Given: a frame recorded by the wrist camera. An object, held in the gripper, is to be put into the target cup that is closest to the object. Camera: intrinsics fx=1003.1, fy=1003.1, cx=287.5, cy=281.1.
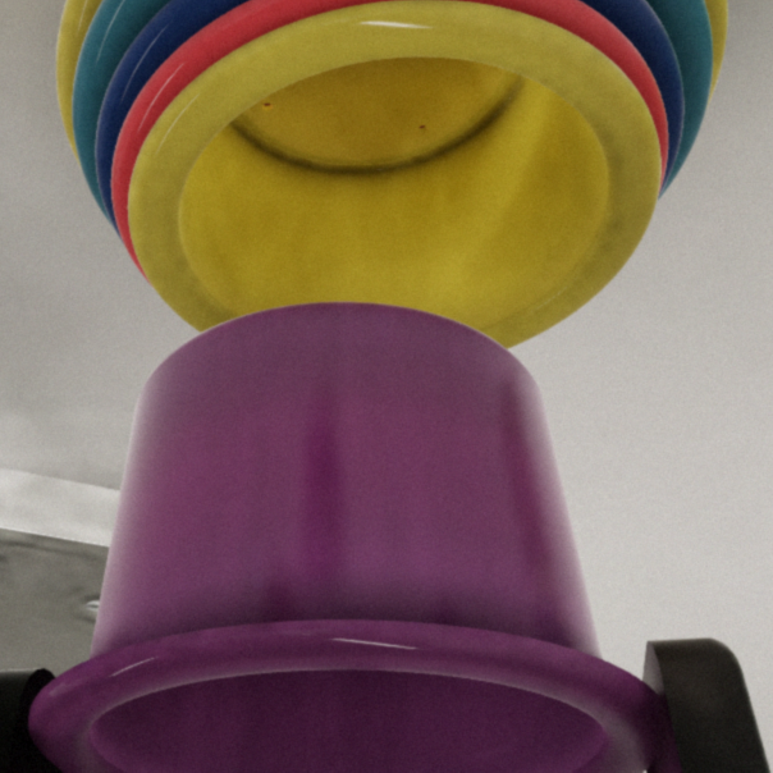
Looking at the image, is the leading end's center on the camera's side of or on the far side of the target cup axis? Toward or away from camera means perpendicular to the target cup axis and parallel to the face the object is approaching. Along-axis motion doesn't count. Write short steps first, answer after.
Leading end at (338, 413), target cup at (393, 236)
Gap along the axis ≈ 18.8 mm
Pushed straight in, it lands at (328, 291)
Its miss has a component of 48.1 px away from the camera
Scale that way ≈ 5.04 px/mm
Offset = 48.1 / 5.04 = 9.5 mm
=> far side
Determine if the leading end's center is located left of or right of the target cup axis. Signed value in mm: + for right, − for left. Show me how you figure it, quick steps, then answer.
Leading end at (338, 413), target cup at (393, 236)
Gap along the axis ≈ 18.8 mm
Pushed straight in, it lands at (328, 291)
Its miss has a component of 70.7 px left
Scale that way ≈ 7.85 px/mm
Offset = 70.7 / 7.85 = 9.0 mm
=> -9.0
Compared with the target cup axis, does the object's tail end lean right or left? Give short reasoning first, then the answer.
Leading end at (338, 413)
30 mm back along its center line: (342, 666)
If it were straight, that would be at (358, 667)
The difference has a component of 15.2 px left
At about 9.93 px/mm, that's 15.2 / 9.93 = 1.5 mm
Its tail end leans asin(1.5 / 30) = 3° that way, so its leading end points right
=> left
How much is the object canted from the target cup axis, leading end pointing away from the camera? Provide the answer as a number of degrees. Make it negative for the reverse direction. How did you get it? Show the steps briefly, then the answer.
Leading end at (338, 413)
30 mm back along its center line: (342, 666)
If it were straight, that would be at (358, 667)
The difference has a component of 2.4 px towards the camera
At about 3.39 px/mm, that's 2.4 / 3.39 = 0.7 mm
Its tail end leans asin(0.7 / 30) = 1° that way, so its leading end points away from the camera
=> +1
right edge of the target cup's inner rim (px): (616, 211)
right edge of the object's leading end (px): (533, 402)
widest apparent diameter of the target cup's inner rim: 445 px
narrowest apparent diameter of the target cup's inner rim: 297 px
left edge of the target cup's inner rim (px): (177, 260)
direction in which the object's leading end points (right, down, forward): [0.02, -0.76, 0.65]
